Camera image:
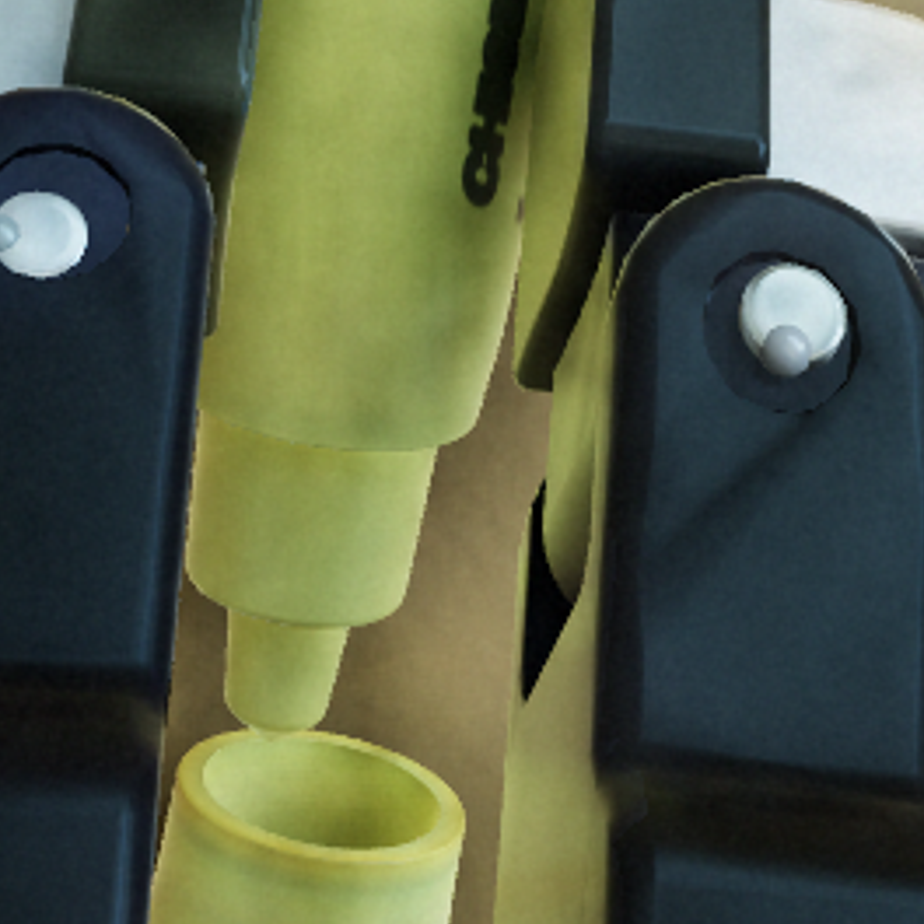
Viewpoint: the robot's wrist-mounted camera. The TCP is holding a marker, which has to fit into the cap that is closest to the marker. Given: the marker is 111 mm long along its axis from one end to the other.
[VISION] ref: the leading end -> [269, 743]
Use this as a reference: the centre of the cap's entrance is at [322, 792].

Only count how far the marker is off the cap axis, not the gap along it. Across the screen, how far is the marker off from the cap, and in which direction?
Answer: 3.2 mm to the left
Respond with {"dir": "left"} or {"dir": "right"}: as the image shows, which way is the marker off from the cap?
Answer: {"dir": "left"}
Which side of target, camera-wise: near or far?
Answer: Near.
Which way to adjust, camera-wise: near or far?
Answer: Far.
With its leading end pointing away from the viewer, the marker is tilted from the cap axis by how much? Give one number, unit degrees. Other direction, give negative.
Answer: 1
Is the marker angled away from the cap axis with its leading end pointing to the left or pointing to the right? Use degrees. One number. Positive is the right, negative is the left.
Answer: 1
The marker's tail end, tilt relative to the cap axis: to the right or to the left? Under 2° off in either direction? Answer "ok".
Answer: ok
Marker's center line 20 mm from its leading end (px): [326, 379]
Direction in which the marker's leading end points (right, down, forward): [-0.15, 0.96, 0.23]
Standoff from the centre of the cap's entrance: 2.8 mm
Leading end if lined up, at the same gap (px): [331, 743]
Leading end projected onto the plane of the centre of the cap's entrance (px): [260, 792]
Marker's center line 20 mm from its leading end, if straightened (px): [337, 378]
